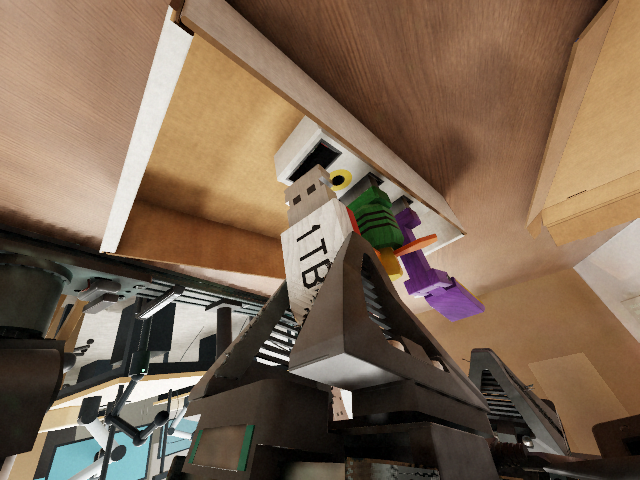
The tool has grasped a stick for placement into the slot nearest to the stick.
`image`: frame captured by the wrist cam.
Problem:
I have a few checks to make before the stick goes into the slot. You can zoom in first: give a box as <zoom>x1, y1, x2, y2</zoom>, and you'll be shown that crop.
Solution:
<zoom>220, 120, 420, 320</zoom>
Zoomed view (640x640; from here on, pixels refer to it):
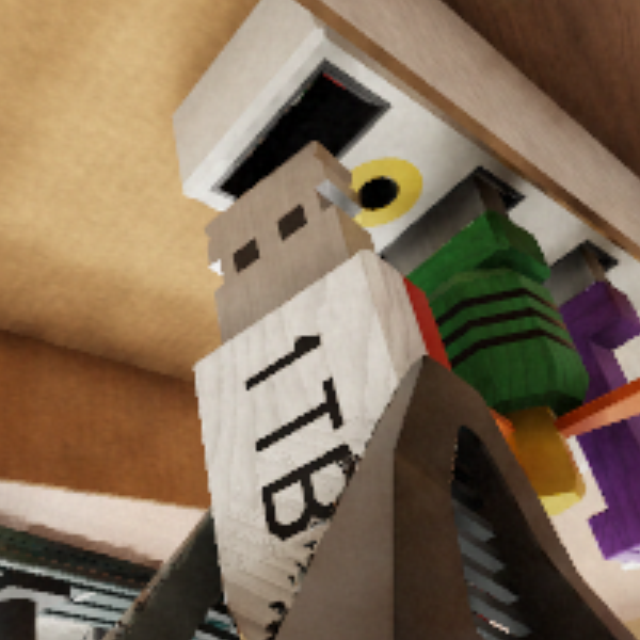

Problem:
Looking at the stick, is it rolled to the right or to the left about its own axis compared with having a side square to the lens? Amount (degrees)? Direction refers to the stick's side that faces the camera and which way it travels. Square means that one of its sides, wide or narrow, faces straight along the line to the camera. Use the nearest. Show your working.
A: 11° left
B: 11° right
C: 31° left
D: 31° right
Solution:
Across its leading end, its midline runs from (222, 235) to (331, 151)
Square to the camera, that would run from (203, 211) to (345, 178)
So it's rolled about 31° to the left
Final answer: C

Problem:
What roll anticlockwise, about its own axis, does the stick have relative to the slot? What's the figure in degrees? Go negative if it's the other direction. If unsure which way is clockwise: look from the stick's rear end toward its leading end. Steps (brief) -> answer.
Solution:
Across its leading end, its midline runs from (222, 235) to (331, 151)
Matched to the slot, that would run from (231, 240) to (322, 144)
So it's rolled about 10° clockwise
Final answer: -10

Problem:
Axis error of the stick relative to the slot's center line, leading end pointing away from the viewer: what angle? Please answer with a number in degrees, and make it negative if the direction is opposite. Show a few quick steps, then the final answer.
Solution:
Leading end at (274, 195)
50 mm back along its center line: (316, 374)
If it were straight, that would be at (317, 376)
The difference has a component of 1.3 px toward the viewer
At about 2.71 px/mm, that's 1.3 / 2.71 = 0.5 mm
Its rear end leans asin(0.5 / 50) = 1° that way, so its leading end points away from the viewer
Final answer: 1

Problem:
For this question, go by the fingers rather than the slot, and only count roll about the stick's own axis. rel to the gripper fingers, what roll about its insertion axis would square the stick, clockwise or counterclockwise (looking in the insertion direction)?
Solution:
counterclockwise

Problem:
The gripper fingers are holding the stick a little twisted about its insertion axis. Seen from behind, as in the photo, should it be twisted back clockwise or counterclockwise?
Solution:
Counterclockwise

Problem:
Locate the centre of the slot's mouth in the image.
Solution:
(298, 149)

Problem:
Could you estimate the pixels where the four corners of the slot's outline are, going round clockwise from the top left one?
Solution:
(324, 69), (382, 107), (276, 215), (219, 188)

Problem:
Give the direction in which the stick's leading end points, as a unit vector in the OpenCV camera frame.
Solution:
[-0.19, -0.83, 0.52]

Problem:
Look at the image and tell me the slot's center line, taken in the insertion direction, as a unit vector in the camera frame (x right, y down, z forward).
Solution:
[-0.20, -0.83, 0.52]

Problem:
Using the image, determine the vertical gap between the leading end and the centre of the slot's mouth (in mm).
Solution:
12.3 mm

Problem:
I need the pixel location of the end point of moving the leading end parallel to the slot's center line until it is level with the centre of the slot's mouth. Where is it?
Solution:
(265, 158)

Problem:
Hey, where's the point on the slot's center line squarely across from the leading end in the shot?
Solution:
(308, 185)
